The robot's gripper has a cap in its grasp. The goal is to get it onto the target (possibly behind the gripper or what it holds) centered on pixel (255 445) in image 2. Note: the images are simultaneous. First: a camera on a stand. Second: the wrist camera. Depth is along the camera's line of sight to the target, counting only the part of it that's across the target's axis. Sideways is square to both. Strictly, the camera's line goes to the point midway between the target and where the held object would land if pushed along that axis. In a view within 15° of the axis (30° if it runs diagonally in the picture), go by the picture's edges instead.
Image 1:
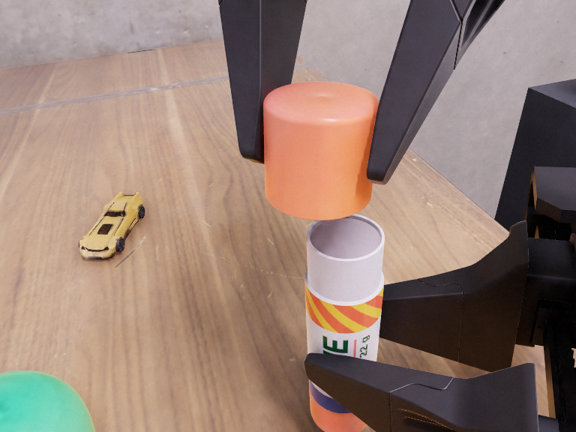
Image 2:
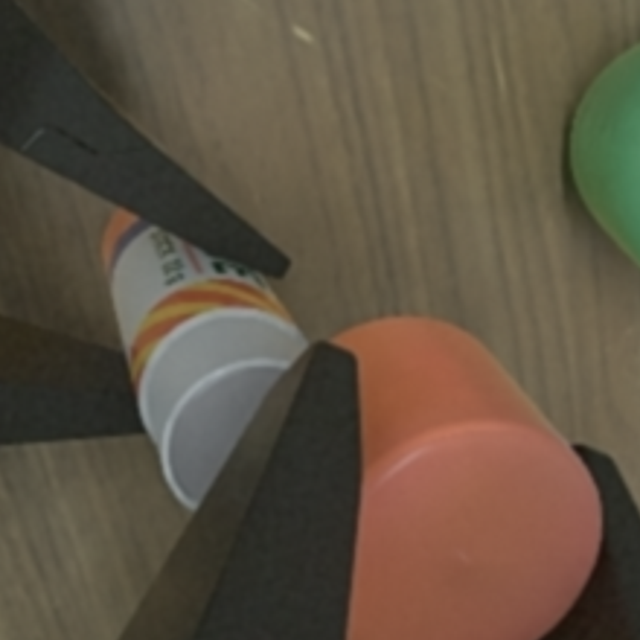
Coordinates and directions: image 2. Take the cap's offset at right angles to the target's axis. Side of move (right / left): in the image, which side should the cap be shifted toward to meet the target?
Left

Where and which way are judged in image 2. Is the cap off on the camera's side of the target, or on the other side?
the camera's side

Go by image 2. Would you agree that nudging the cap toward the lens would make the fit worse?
Yes

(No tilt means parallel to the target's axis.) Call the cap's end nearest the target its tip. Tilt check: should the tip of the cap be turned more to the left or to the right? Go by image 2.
left

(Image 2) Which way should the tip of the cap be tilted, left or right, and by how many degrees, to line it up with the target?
Left, 4 degrees
